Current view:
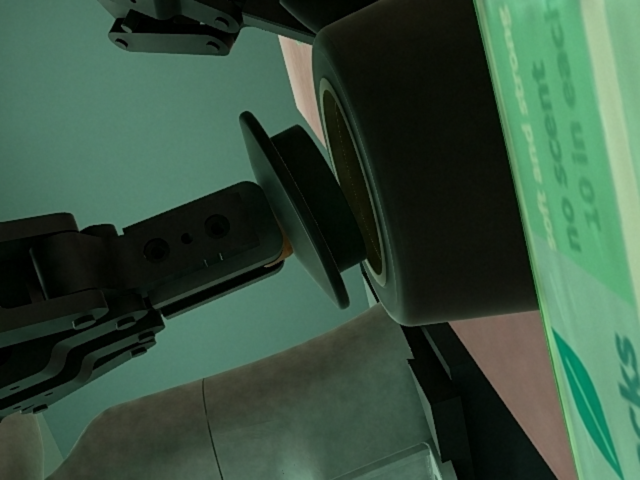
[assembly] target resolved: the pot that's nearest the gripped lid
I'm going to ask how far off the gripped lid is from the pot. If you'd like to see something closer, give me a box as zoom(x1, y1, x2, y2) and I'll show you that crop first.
zoom(200, 0, 590, 390)
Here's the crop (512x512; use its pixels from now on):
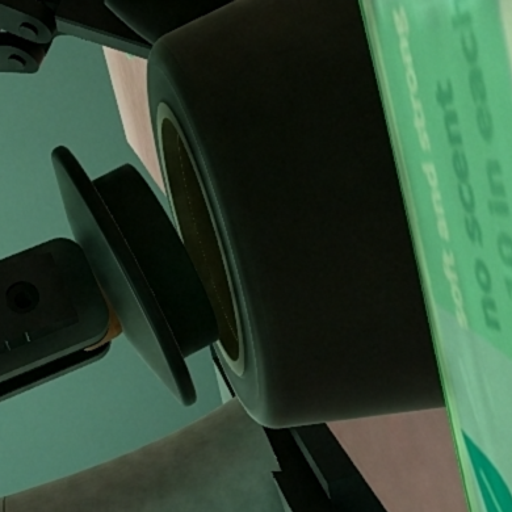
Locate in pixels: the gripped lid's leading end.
(172, 252)
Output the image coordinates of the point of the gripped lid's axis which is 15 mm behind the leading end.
(109, 284)
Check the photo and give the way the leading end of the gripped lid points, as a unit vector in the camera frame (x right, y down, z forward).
[0.88, -0.46, 0.08]
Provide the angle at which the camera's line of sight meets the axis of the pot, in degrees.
83°
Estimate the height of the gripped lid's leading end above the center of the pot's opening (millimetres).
6.2 mm
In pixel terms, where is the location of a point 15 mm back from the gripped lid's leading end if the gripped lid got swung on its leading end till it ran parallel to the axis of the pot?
(104, 271)
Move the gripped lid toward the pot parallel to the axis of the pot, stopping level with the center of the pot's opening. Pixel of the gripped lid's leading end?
(200, 243)
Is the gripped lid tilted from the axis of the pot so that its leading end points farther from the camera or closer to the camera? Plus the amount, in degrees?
farther, 1°
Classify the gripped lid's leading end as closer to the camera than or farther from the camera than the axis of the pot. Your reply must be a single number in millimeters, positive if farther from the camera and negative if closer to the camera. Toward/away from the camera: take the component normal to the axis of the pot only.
-2.0
